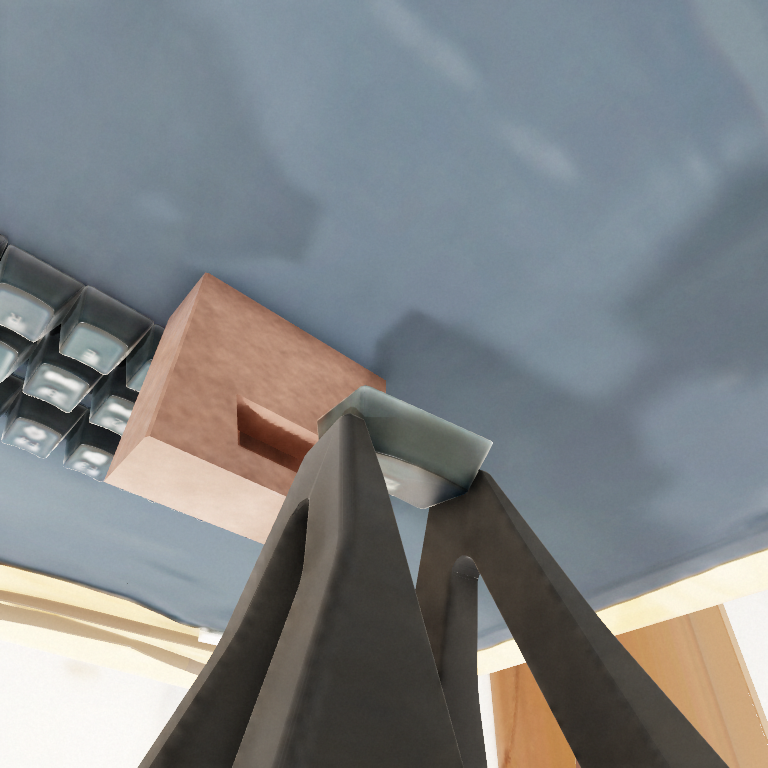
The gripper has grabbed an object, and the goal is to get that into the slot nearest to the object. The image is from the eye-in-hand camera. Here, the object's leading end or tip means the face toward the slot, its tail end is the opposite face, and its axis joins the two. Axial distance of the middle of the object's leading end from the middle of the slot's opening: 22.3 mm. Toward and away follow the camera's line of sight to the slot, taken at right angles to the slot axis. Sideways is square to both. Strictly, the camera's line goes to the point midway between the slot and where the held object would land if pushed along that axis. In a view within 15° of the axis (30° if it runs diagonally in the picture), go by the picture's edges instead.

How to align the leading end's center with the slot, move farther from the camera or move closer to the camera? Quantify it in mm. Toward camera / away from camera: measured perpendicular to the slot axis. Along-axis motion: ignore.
farther, 9 mm

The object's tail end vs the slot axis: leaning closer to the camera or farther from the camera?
closer

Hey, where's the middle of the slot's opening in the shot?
(291, 445)

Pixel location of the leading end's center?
(374, 469)

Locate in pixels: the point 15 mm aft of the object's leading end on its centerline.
(421, 441)

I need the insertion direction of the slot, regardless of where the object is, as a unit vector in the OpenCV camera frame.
[-0.65, 0.51, 0.56]

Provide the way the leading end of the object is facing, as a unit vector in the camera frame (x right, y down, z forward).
[-0.53, 0.42, 0.73]

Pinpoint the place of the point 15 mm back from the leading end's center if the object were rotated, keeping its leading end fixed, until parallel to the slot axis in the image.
(430, 432)

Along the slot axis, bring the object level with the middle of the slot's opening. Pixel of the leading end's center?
(306, 515)
